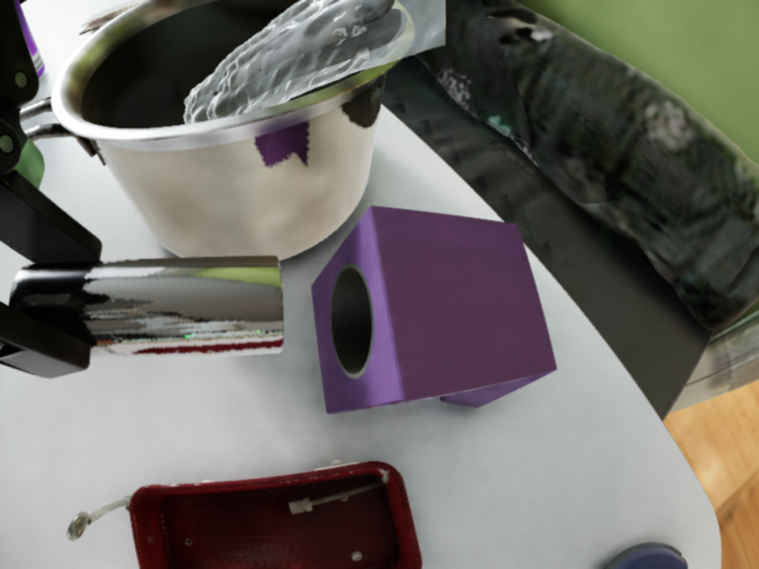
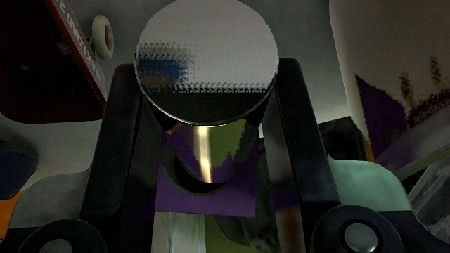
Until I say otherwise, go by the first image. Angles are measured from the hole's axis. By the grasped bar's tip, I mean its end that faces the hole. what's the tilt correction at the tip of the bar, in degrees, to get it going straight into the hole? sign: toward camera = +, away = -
-5°

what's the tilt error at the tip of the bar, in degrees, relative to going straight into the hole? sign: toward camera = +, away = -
+5°

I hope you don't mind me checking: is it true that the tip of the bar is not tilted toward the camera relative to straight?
No

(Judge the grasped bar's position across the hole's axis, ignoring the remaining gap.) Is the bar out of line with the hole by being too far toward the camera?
No

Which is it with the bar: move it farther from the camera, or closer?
Move it closer to the camera, 2.9 mm.

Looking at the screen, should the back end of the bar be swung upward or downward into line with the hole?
upward

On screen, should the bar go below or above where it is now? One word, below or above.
below

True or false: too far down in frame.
False
